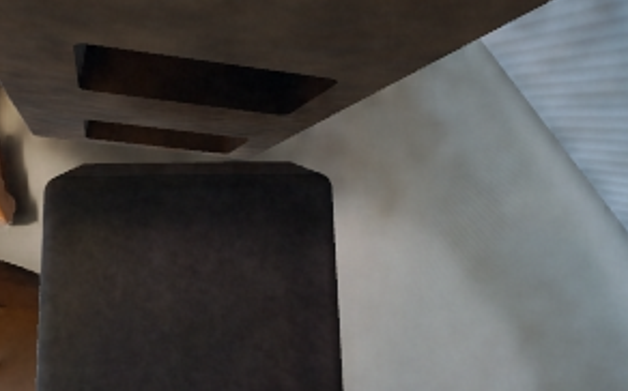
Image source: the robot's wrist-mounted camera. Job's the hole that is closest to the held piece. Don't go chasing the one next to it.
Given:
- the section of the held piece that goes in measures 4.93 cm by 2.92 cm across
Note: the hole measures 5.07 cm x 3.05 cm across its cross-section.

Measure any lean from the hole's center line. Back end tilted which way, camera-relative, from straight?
Away from the camera.
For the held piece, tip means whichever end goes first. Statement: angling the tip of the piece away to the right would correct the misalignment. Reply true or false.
true
